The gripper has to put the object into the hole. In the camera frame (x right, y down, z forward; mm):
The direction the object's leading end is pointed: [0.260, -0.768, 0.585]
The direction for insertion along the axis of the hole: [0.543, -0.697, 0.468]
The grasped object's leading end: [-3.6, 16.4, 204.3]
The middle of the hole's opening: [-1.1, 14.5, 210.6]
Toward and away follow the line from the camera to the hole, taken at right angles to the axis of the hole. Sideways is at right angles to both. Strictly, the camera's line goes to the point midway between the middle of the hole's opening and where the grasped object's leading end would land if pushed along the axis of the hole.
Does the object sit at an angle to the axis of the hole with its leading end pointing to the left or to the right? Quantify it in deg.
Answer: left, 16°

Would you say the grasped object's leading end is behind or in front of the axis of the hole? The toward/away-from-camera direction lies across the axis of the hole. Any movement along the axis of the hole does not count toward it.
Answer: in front

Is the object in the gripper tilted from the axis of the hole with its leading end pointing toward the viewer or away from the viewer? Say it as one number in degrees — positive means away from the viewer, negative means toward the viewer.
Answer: 9
